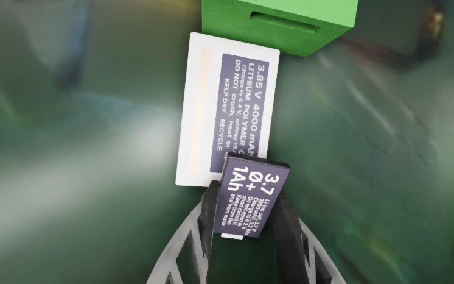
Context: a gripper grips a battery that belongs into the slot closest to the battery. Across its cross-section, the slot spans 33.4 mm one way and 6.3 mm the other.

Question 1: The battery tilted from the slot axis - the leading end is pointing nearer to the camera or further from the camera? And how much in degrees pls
nearer, 19 deg
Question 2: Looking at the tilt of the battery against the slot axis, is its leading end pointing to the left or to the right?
right
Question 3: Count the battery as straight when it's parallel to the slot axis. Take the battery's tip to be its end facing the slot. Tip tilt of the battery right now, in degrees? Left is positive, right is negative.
-12°
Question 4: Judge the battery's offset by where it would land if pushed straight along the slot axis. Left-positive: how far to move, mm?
-3 mm
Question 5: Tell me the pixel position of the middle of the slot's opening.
[285, 23]
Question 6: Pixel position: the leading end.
[260, 159]
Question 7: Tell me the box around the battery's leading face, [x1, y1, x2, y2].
[227, 150, 292, 168]
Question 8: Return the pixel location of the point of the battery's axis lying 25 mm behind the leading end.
[245, 198]
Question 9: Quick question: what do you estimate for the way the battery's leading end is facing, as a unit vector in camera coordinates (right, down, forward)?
[0.26, -0.88, -0.40]
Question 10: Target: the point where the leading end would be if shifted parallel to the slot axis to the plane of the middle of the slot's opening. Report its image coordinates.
[278, 22]
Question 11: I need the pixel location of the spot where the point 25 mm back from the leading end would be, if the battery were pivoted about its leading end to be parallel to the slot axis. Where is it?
[253, 209]
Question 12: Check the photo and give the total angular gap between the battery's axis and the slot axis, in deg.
22 deg
